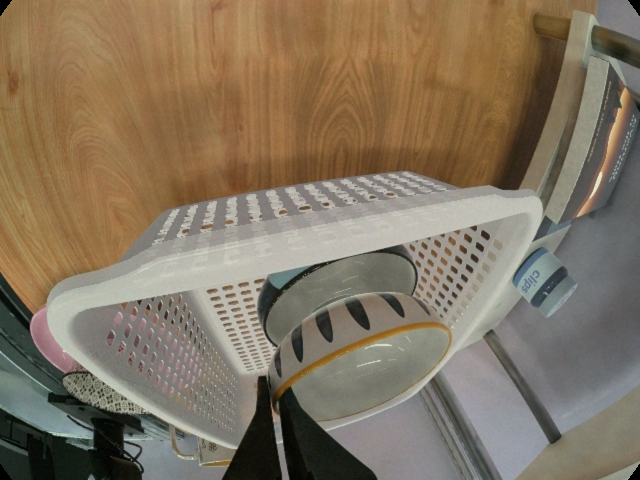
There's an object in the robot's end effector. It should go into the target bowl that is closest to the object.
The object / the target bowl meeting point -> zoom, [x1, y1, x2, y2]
[160, 130, 470, 440]
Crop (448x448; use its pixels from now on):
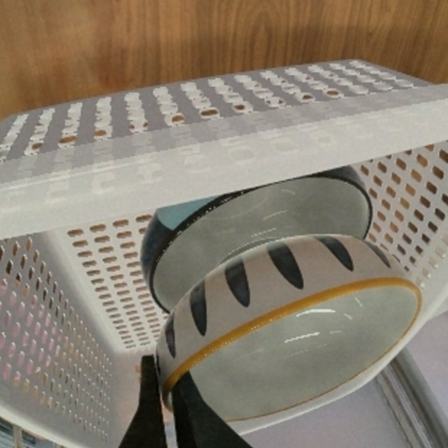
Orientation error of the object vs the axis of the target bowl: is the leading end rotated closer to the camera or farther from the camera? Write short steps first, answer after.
If it were straight, the object would be seen about 61° from end-on
It's seen about 56° from end-on
Its back end leans 61 - 56 = 5° closer to the camera, so its leading end points farther from the camera
So: farther
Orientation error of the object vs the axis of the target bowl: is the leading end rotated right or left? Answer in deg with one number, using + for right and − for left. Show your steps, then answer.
Leading end at x=259, y=274
50 mm back along its center line: x=300, y=365
If it were straight, that would be at x=301, y=367
The difference has a component of 0.1 px left
At about 2.47 px/mm, that's 0.1 / 2.47 = 0.0 mm
Its back end leans asin(0.0 / 50) = 0° that way
So: 0
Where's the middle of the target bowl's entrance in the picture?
x=268, y=264
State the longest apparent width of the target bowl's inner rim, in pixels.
231 px
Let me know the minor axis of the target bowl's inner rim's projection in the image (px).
118 px
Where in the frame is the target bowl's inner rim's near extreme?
x=239, y=194
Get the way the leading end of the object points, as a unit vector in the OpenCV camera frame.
[-0.28, -0.56, 0.78]
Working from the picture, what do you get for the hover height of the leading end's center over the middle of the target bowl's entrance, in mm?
3.2 mm
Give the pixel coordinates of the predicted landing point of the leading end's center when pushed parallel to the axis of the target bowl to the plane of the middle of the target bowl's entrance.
x=257, y=268
